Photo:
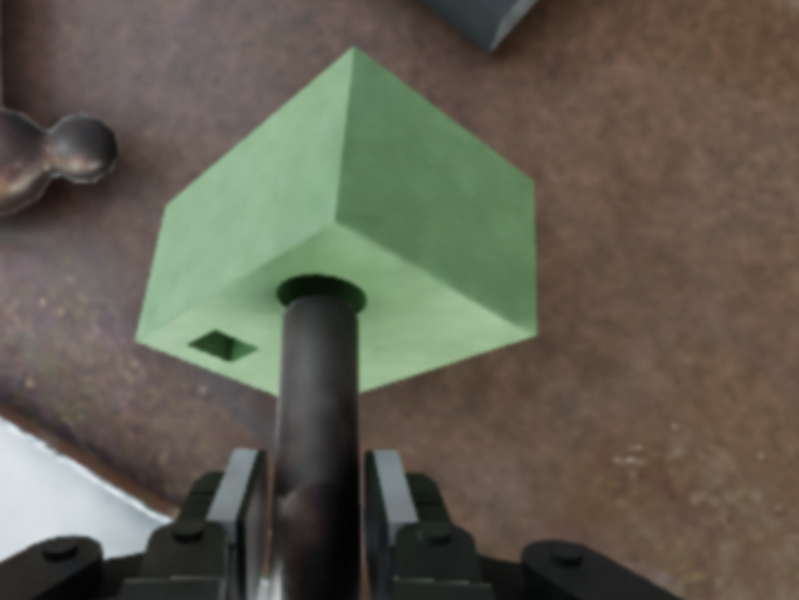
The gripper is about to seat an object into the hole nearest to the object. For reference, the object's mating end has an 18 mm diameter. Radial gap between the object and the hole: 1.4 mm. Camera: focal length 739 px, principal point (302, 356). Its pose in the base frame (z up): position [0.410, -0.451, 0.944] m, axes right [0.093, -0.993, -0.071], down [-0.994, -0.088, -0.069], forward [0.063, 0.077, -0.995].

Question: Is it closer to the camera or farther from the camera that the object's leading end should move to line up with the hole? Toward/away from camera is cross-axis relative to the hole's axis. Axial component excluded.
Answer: Closer
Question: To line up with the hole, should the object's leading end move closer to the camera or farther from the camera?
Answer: Closer
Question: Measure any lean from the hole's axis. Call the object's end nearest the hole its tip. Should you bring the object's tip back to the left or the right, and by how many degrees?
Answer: The right, 4.8°
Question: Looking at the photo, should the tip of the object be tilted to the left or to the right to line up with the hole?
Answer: To the right.
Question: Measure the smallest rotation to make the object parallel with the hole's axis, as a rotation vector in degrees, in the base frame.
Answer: [-2, 1, -4]
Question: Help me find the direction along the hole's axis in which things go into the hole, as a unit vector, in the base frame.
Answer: [0.94, 0.00, -0.35]
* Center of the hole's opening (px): (321, 298)
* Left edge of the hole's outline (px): (275, 293)
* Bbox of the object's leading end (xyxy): [285, 293, 355, 325]
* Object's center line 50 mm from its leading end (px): (315, 526)
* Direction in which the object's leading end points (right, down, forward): [0.03, -0.92, 0.40]
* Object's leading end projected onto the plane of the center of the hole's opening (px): (320, 306)
